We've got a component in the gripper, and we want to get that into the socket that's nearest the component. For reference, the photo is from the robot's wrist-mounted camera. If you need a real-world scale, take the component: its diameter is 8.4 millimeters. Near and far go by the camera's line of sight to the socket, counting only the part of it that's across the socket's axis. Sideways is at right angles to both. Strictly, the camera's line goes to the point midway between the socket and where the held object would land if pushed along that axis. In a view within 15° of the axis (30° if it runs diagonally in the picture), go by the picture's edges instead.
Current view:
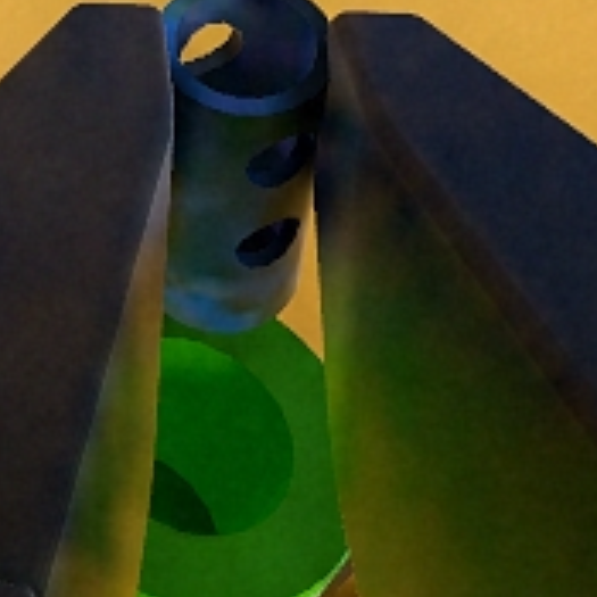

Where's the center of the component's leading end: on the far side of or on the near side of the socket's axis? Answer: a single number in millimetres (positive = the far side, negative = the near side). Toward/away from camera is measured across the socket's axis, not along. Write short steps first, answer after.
Leading end at (217, 267), socket at (190, 433)
Gap along the axis ≈ 2.5 mm
Pushed straight in, it lands at (202, 293)
Its miss has a component of 123.8 px to the far side
Scale that way ≈ 15.44 px/mm
Offset = 123.8 / 15.44 = 8.0 mm
Answer: 8.0
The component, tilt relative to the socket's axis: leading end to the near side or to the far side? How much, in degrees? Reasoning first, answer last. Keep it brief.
Leading end at (217, 267)
10 mm back along its center line: (232, 149)
If it were straight, that would be at (287, 152)
The difference has a component of 21.0 px to the near side
At about 14.88 px/mm, that's 21.0 / 14.88 = 1.4 mm
Its tail end leans asin(1.4 / 10) = 8° that way, so its leading end points to the far side
Answer: far side, 8 deg
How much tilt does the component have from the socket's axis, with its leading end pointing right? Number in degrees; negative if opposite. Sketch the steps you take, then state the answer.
Leading end at (217, 267)
10 mm back along its center line: (232, 149)
If it were straight, that would be at (287, 152)
The difference has a component of 47.7 px left
At about 20.75 px/mm, that's 47.7 / 20.75 = 2.3 mm
Its tail end leans asin(2.3 / 10) = 13° that way, so its leading end points right
Answer: 13
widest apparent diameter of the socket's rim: 226 px
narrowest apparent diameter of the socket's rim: 177 px
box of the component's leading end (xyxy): [136, 200, 298, 336]
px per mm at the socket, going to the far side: 16.2
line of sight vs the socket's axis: 37 deg
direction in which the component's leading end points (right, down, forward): [-0.01, 0.70, 0.72]
